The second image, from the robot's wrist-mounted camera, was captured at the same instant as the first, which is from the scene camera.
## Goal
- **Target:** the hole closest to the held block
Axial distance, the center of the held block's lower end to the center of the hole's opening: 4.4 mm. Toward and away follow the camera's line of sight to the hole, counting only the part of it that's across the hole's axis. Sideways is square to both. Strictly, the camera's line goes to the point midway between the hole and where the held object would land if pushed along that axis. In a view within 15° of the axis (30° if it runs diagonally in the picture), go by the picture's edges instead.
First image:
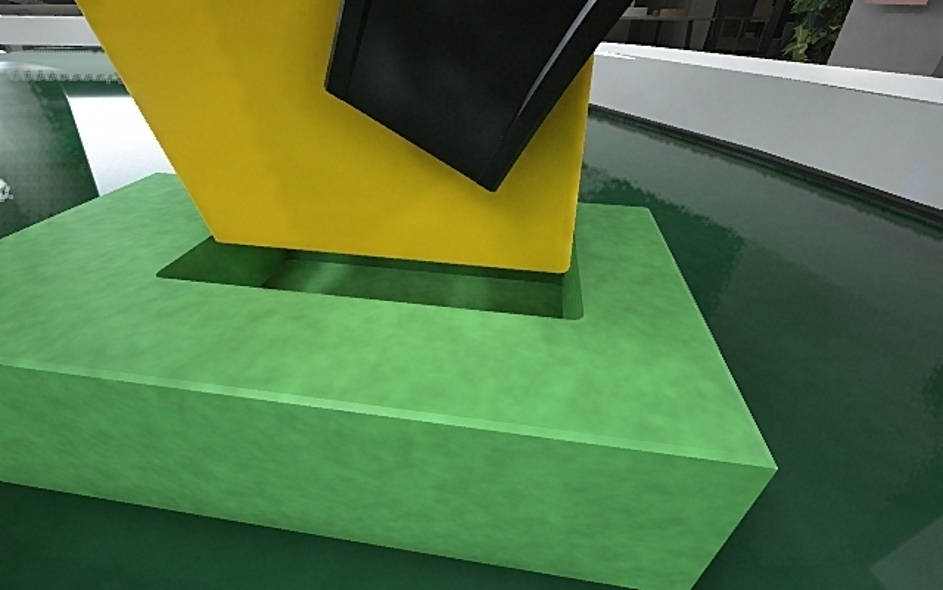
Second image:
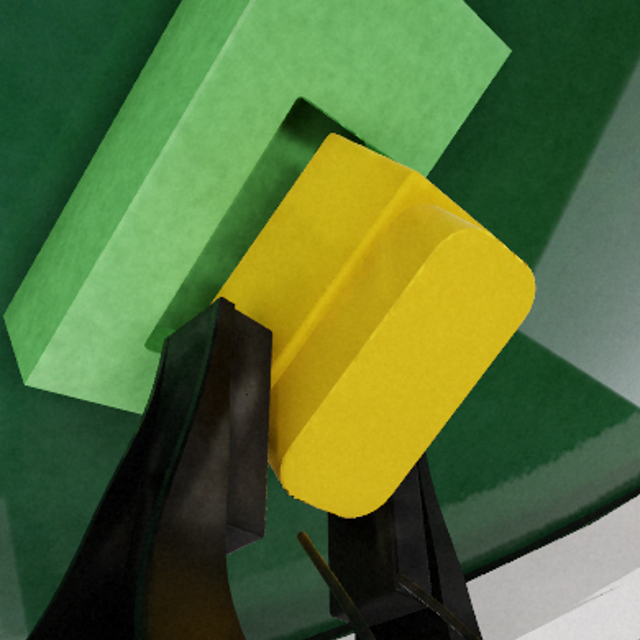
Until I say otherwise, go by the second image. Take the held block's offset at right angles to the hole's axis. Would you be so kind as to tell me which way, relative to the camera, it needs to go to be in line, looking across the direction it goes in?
Toward the camera
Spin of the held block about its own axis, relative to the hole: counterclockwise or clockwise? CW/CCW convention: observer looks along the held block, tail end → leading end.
Clockwise
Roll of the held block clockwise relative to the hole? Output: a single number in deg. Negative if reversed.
5
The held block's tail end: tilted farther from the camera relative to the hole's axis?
No
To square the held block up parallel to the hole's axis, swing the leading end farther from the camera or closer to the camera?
Closer
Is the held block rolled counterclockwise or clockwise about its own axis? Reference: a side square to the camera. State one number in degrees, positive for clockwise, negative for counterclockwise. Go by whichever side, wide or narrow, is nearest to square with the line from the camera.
-10
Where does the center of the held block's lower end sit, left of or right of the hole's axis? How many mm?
1 mm right
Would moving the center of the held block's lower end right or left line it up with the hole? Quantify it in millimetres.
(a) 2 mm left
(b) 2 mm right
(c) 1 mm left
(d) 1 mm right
c
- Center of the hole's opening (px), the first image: x=390, y=242
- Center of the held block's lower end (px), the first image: x=405, y=207
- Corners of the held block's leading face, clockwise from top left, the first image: x=212, y=242, x=300, y=163, x=578, y=175, x=568, y=275
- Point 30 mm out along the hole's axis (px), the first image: x=371, y=58
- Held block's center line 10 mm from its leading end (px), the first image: x=395, y=157
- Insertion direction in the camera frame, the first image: [-0.02, 0.82, 0.57]
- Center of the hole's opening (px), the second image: x=276, y=254
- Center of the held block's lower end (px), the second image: x=300, y=276
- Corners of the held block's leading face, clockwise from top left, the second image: x=331, y=130, x=420, y=202, x=274, y=404, x=174, y=354
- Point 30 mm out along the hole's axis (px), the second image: x=337, y=317
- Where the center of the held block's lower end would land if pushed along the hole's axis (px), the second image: x=292, y=268
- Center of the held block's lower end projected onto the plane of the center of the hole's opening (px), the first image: x=406, y=228
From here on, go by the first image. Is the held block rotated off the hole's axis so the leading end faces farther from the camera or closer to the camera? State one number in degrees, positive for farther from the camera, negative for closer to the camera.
7
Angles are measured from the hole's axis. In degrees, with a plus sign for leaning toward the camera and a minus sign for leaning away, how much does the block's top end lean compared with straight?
+7°
